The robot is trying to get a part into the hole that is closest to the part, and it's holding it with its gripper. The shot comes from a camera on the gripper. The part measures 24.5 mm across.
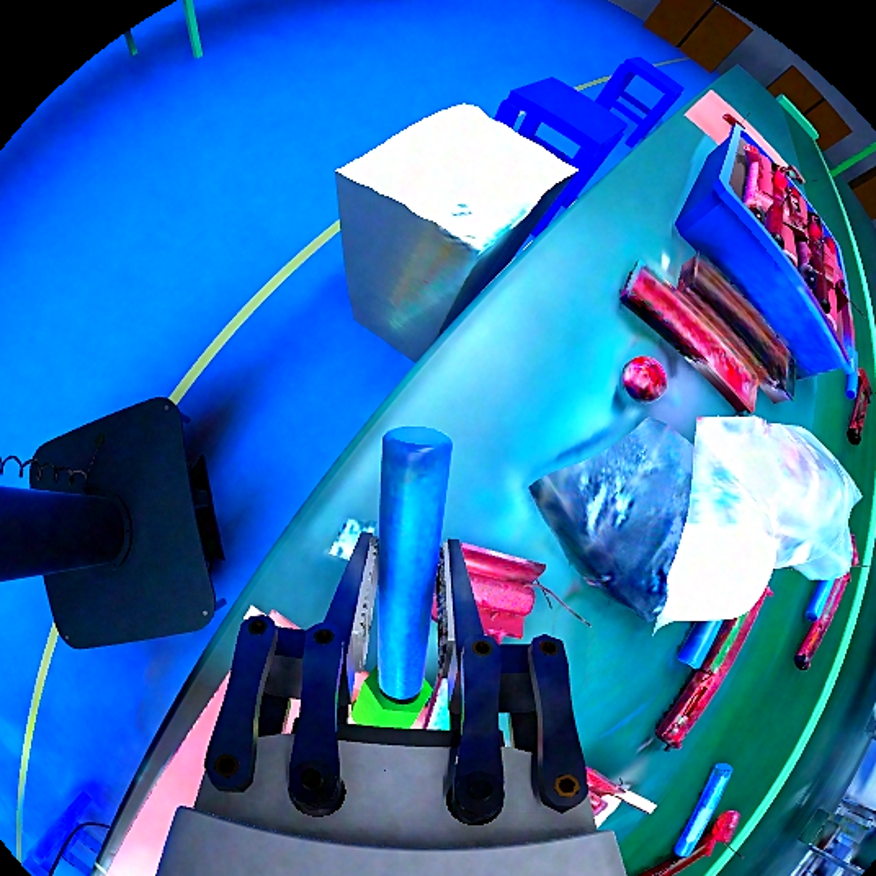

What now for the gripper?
Tilt the part's tail end 13° to the right and 6° further from the camera, pivoting on its leading end. Then push it straight in.
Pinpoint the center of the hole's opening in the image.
[399, 685]
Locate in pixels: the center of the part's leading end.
[400, 682]
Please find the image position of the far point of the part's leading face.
[407, 667]
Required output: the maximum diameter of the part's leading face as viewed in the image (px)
43
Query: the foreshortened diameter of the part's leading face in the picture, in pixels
34
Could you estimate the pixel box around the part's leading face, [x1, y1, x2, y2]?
[379, 666, 422, 700]
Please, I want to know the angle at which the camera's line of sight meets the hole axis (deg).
38
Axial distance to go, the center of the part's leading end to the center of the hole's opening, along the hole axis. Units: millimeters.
3.7 mm
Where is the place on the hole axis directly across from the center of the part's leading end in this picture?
[401, 682]
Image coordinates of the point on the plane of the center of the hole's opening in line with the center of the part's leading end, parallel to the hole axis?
[399, 686]
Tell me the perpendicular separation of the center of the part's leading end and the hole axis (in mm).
0.4
